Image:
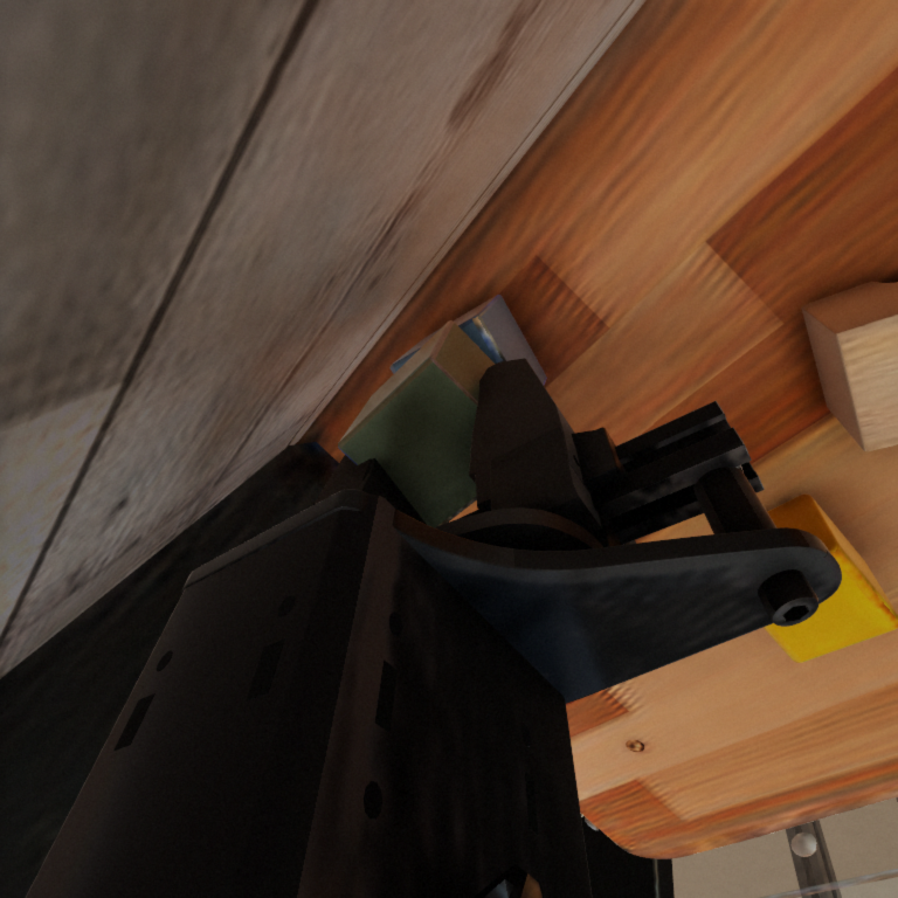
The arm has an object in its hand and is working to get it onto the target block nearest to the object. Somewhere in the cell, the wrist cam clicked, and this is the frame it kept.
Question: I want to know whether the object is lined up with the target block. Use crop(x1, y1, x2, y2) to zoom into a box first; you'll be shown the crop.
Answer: crop(320, 280, 570, 530)
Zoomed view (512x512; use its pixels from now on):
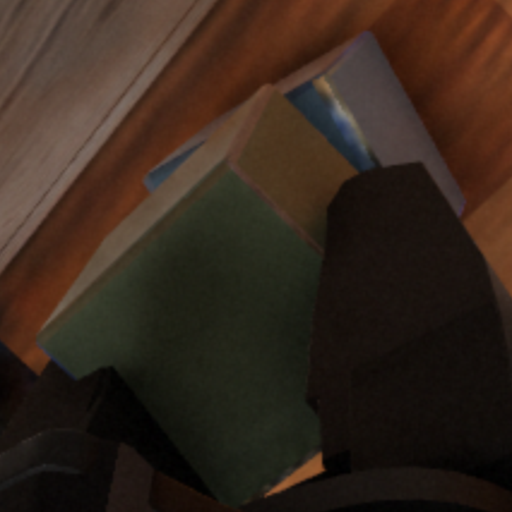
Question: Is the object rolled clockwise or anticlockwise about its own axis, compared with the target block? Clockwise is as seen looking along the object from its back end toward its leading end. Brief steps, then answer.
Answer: Across its leading end, its midline runs from [183, 161] to [349, 326]
Matched to the target block, that would run from [202, 146] to [330, 339]
So it's rolled about 12° anticlockwise
=> Anticlockwise
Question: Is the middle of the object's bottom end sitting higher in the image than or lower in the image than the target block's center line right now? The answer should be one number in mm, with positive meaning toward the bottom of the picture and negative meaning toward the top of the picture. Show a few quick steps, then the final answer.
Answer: Leading end at [268, 246], target block at [284, 226]
Gap along the axis ≈ 7.6 mm
Pushed straight on, it lands at [284, 225]
Its miss has a component of 1.3 px toward the top of the picture
Scale that way ≈ 7.24 px/mm
Offset = 1.3 / 7.24 = 0.2 mm
=> -0.2
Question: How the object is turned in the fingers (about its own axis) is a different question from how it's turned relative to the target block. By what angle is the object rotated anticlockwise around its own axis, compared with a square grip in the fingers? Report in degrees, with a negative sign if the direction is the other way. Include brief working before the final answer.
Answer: Across its leading end, its midline runs from [183, 161] to [349, 326]
Square in the fingers, that would run from [201, 147] to [330, 338]
So it's rolled about 12° anticlockwise
=> 12
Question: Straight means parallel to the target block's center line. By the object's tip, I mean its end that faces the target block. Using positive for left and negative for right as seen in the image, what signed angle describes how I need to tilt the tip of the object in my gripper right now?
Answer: -8°
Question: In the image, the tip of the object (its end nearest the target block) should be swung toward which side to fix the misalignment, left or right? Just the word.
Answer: right
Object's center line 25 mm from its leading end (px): [236, 335]
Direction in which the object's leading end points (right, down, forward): [0.13, -0.45, 0.88]
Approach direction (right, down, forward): [0.28, -0.43, 0.86]
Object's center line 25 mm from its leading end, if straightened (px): [202, 330]
